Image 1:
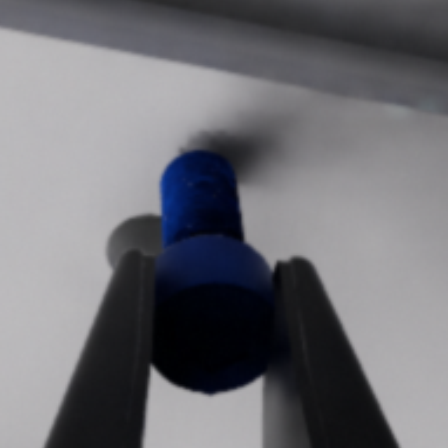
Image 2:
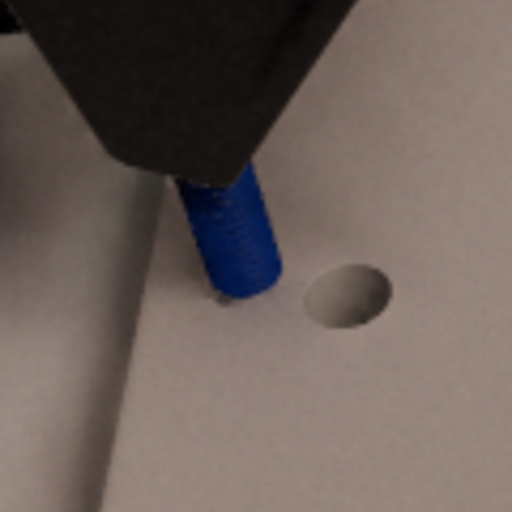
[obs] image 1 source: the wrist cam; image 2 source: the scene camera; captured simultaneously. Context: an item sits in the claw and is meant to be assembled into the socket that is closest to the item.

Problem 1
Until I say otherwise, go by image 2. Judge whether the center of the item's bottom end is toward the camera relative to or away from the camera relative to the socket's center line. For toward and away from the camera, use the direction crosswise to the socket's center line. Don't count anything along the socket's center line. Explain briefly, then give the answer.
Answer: Image 2: leading end at (246, 273), socket at (346, 294)
Image 1: leading end at (198, 180), socket at (148, 251)
Let g be the gap along the axis, d the offset away from image 2's camera, and s the offset to the right in image 2
s ≈ -9.4 mm
In image 2 it looks 4.9 mm out along the axis: 0.7 g + 0.71 d + 0.03 s = 4.9
In image 1 it looks 5.4 mm across the axis (right is positive): 1.0 d + 0.03 s = 5.4
Solving: g = 1.6 mm, d = 5.7 mm
Answer: Away
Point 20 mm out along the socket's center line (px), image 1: (152, 362)
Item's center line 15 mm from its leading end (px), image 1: (205, 260)
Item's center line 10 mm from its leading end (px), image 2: (224, 204)
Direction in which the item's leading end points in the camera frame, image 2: [0.27, 0.69, 0.67]
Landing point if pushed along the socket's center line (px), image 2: (249, 283)
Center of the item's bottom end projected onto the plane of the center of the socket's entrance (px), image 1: (197, 172)

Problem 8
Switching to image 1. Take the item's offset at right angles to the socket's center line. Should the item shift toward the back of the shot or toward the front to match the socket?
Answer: Toward the back

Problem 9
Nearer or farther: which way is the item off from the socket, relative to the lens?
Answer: Nearer
